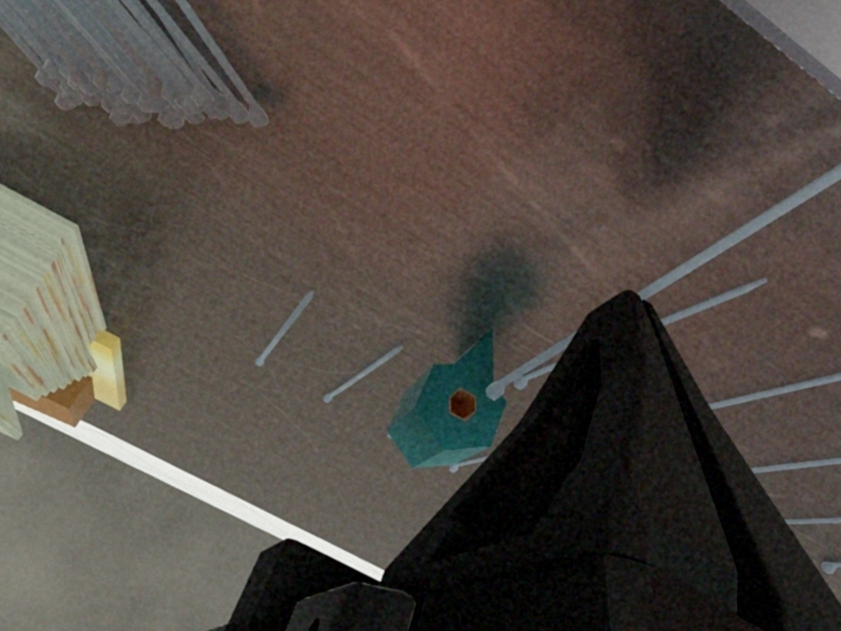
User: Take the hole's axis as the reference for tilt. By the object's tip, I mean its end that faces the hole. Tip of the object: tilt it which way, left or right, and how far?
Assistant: 13° to the right
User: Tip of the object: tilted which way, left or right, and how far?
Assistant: 13° to the left
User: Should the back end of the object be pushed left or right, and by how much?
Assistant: Left, 13°
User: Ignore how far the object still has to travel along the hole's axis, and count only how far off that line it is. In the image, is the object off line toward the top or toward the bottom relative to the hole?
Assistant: Toward the bottom
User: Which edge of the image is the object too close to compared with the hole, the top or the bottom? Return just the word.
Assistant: bottom
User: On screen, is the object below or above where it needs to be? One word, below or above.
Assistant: below
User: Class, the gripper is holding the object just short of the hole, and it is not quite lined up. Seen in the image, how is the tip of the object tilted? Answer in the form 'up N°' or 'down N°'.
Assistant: down 8°
